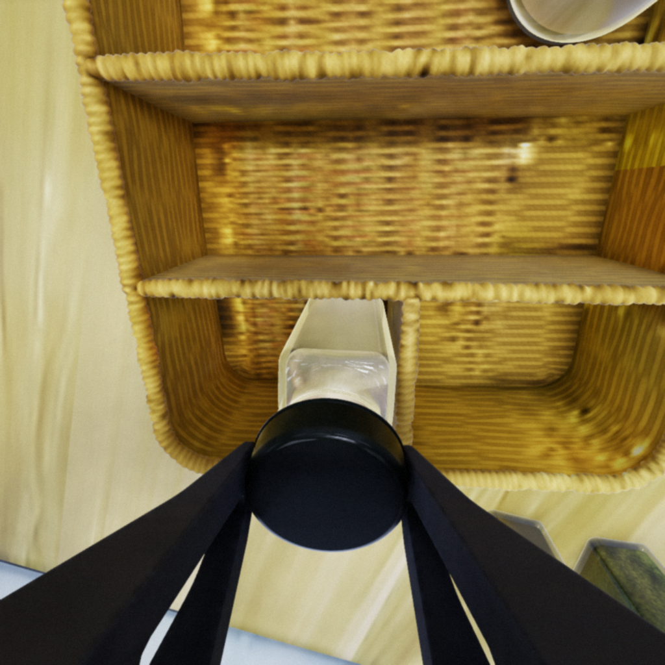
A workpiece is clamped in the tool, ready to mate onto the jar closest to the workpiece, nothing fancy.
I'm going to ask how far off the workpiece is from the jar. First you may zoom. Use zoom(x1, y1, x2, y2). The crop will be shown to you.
zoom(230, 330, 450, 550)
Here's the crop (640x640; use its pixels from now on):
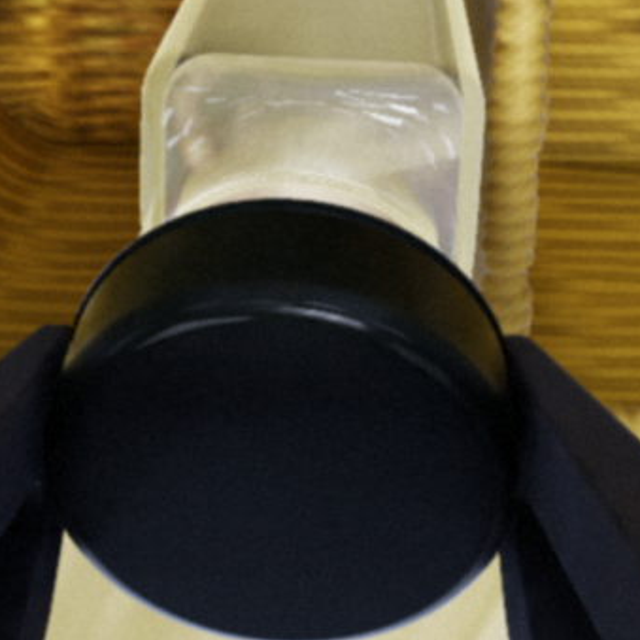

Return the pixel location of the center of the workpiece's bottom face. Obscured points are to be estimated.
(288,381)

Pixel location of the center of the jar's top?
(296,320)

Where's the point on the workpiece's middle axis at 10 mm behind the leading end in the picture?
(279,461)

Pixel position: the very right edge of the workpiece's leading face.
(508,406)

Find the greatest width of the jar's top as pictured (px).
350 px

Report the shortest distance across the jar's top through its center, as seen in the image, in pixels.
292 px

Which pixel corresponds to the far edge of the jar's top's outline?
(281,459)

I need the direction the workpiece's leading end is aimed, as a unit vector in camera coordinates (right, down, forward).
[0.07, -0.41, 0.91]

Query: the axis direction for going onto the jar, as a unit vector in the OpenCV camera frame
[0.06, -0.34, 0.94]

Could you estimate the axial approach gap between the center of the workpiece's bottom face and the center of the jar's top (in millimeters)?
9.6 mm

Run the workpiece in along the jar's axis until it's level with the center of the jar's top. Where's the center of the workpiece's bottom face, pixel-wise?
(294,321)

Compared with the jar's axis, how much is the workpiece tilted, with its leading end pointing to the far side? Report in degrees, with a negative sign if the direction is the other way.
-4

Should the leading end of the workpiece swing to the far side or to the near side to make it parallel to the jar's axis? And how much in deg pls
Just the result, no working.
far side, 4°

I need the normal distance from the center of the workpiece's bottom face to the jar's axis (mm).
0.3 mm
